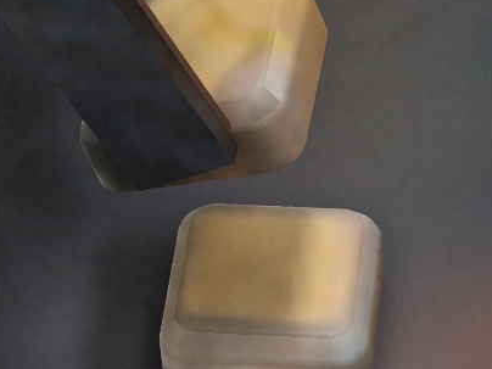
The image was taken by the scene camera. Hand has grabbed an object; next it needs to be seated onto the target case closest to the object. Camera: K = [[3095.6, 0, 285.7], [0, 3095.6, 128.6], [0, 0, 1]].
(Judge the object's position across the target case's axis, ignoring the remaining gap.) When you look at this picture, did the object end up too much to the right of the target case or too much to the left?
left

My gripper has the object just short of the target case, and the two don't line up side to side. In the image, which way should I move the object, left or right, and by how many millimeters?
Right, 6 mm

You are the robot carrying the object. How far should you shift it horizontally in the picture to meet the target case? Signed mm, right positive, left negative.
+6 mm

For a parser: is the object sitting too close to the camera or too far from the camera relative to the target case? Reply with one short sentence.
It is too far from the camera.

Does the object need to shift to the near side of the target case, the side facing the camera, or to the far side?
near

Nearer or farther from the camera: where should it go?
nearer

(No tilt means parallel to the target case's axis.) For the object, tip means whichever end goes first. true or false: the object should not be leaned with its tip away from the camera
false

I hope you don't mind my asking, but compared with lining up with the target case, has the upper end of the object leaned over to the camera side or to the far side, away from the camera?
Far side

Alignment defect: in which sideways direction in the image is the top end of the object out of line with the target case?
Left

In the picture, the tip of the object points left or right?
right

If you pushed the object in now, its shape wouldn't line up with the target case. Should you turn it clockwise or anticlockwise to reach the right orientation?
Turn it anticlockwise.

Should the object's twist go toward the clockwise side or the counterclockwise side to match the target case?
counterclockwise

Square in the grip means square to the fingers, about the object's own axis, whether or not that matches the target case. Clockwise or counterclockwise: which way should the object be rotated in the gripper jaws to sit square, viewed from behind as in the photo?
Counterclockwise
